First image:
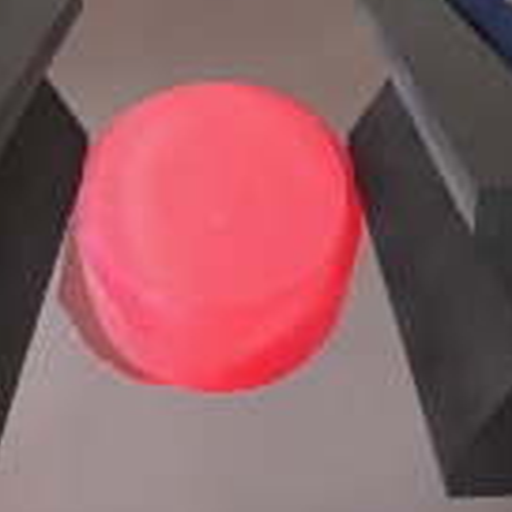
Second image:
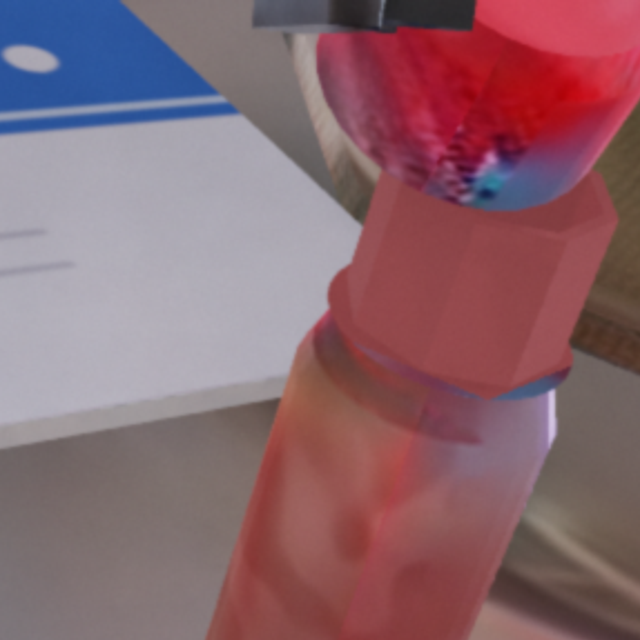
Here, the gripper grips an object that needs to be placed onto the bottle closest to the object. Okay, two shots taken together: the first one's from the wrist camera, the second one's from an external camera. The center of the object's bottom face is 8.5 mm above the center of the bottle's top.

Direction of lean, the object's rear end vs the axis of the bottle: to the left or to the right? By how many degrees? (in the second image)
Right, 9 deg
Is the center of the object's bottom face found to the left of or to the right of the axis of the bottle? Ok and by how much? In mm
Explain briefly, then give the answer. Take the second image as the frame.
Leading end at (458, 91), bottle at (504, 176)
Gap along the axis ≈ 8.5 mm
Pushed straight on, it lands at (432, 167)
Its miss has a component of 71.0 px to the left
Scale that way ≈ 10.2 px/mm
Offset = 71.0 / 10.2 = 7.0 mm
Final answer: Left, 7.0 mm
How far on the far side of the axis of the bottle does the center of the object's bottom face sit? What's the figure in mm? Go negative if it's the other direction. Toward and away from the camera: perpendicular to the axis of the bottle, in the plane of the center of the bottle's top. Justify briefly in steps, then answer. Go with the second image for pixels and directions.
Leading end at (458, 91), bottle at (504, 176)
Gap along the axis ≈ 8.5 mm
Pushed straight on, it lands at (432, 167)
Its miss has a component of 14.9 px nearer to the camera
Scale that way ≈ 4.41 px/mm
Offset = 14.9 / 4.41 = 3.4 mm
Final answer: -3.4
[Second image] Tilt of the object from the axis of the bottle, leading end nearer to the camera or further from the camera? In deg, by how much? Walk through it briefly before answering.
If it were straight, the object would be seen about 67° from end-on
It's seen about 47° from end-on
Its rear end leans 67 - 47 = 20° nearer to the camera, so its leading end points further from the camera
Final answer: Further, 20 deg
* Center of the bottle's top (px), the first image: (153, 275)
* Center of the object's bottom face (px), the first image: (217, 271)
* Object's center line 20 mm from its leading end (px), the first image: (218, 185)
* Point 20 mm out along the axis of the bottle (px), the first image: (141, 266)
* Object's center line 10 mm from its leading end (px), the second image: (500, 19)
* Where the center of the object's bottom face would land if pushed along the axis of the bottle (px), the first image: (218, 275)
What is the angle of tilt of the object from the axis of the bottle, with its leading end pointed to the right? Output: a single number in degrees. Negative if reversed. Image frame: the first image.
0
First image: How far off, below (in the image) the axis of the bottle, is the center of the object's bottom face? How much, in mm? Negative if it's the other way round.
0.0
